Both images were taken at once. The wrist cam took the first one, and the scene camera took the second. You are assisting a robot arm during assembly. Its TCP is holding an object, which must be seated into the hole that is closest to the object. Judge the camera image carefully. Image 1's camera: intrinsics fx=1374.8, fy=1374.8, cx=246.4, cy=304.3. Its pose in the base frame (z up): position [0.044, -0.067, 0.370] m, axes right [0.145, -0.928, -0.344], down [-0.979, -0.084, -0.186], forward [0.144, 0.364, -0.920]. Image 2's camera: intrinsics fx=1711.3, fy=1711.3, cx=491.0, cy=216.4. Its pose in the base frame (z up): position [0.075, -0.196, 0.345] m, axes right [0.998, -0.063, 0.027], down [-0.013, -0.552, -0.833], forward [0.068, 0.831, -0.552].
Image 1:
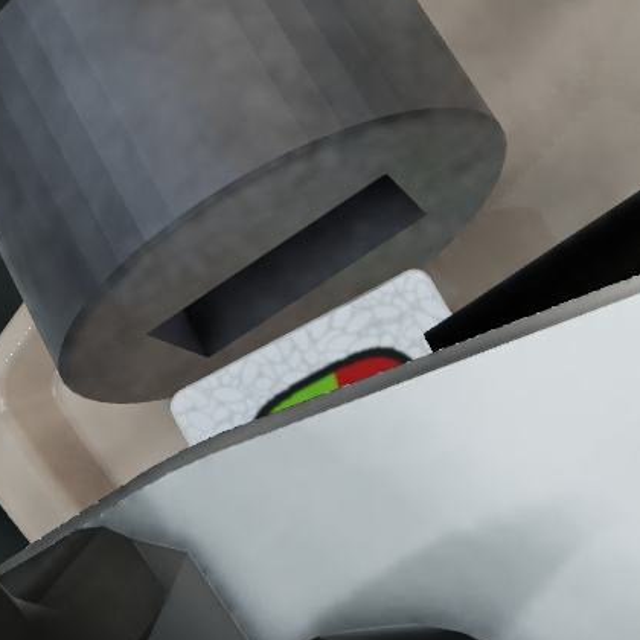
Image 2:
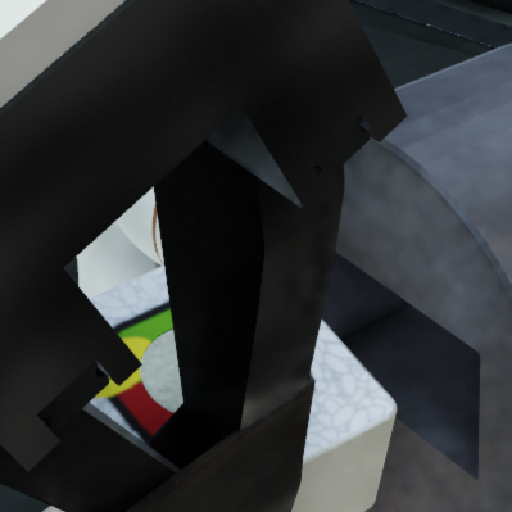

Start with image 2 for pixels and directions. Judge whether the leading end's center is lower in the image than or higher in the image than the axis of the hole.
higher

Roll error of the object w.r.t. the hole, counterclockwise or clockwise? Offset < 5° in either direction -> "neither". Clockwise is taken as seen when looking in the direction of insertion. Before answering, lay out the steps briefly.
Across its leading end, its midline runs from (237, 279) to (393, 455)
Matched to the hole, that would run from (237, 304) to (395, 429)
So it's rolled about 16° clockwise
=> clockwise

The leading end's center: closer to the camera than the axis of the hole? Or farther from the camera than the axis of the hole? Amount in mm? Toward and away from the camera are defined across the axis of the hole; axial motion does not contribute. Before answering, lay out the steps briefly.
Image 2: leading end at (312, 364), hole at (389, 352)
Image 1: leading end at (298, 351), hole at (290, 272)
Let g be the gap along the axis, d the offset away from image 2's camera, and s the offset downward in image 2
s ≈ -3.4 mm
In image 2 it looks 10.3 mm out along the axis: 0.87 g + 0.49 d = 10.3
In image 1 it looks -4.3 mm across the axis (right is positive): -0.58 d + 0.81 s = -4.3
Solving: g = 10.3 mm, d = 2.7 mm
=> 2.7 mm farther
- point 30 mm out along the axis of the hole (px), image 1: (398, 459)
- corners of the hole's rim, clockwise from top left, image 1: (145, 334), (386, 173), (427, 214), (208, 358)
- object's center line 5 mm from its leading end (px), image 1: (316, 382)
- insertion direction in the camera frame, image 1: [-0.46, -0.82, 0.34]
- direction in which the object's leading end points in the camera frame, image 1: [-0.46, -0.83, 0.32]
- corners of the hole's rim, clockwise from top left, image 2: (305, 230), (480, 353), (478, 481), (311, 352)
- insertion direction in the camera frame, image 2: [0.75, -0.35, 0.56]
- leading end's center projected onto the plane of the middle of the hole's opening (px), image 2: (370, 335)
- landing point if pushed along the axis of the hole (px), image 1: (263, 288)
